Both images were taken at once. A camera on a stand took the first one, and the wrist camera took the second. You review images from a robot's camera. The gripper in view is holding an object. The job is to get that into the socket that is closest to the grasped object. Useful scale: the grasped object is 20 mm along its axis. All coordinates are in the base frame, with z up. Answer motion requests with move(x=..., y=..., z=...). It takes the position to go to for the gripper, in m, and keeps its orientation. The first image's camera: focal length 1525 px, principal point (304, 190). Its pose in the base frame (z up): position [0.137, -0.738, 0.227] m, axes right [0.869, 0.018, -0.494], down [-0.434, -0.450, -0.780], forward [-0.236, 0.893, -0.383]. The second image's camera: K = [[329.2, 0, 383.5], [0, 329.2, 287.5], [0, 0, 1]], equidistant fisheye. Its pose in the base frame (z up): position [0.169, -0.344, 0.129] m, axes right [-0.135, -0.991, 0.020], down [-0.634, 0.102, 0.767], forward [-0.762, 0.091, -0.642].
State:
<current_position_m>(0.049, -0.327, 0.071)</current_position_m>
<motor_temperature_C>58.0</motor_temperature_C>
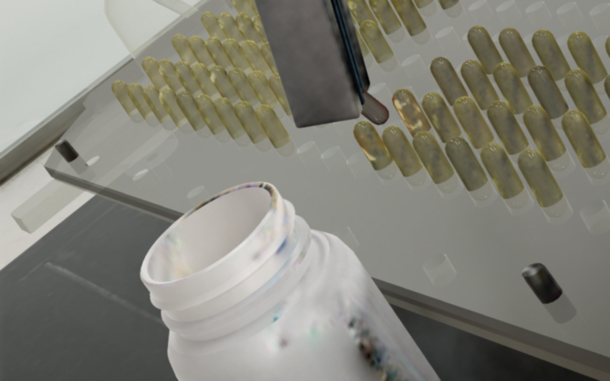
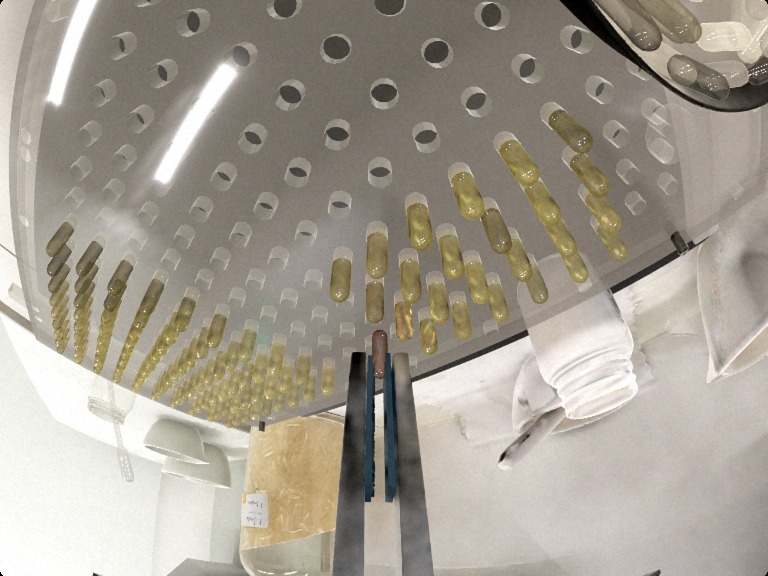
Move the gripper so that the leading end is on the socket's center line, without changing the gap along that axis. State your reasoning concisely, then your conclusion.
Now at (0.049, -0.327, 0.071)
Move by (0.000, 0.003, 0.000)
x: 0.049 + 0.000 = 0.049
y: -0.327 + 0.003 = -0.324
z: 0.071 + 0.000 = 0.071
=> move(x=0.049, y=-0.324, z=0.071)
